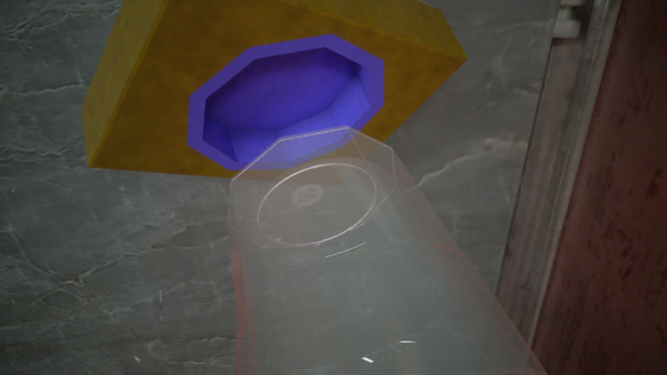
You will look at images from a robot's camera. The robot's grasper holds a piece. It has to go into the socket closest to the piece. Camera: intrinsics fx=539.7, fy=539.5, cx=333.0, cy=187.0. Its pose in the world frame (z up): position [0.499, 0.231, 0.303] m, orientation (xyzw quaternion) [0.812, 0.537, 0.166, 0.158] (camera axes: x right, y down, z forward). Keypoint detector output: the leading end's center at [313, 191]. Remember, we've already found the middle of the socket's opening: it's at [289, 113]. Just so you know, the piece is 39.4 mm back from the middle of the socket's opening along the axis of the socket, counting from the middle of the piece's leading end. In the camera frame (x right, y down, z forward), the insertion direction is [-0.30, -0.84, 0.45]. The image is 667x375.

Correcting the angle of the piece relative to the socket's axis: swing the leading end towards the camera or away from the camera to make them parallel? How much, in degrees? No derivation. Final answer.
11° towards
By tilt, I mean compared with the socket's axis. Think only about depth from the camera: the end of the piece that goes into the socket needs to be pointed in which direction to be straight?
Toward the camera
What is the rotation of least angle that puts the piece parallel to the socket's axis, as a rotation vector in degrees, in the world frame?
[2, 11, -1]
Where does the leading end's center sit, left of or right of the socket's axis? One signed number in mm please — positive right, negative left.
-1.1
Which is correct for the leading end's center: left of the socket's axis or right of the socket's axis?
left
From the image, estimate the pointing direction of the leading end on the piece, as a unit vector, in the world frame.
[-0.44, -0.04, -0.90]
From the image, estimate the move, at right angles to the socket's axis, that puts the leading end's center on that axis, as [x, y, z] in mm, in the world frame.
[3.5, 0.5, -2.6]
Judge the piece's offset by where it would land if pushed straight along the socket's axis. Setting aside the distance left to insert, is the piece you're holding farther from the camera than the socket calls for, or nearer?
Nearer
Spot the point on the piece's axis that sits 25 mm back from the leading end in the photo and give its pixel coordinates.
[332, 246]
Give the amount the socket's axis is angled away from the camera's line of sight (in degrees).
54
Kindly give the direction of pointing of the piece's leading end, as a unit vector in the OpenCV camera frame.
[-0.29, -0.73, 0.62]
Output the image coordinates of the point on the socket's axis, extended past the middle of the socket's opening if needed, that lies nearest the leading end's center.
[317, 195]
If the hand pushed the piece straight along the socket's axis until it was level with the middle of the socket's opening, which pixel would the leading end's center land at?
[285, 108]
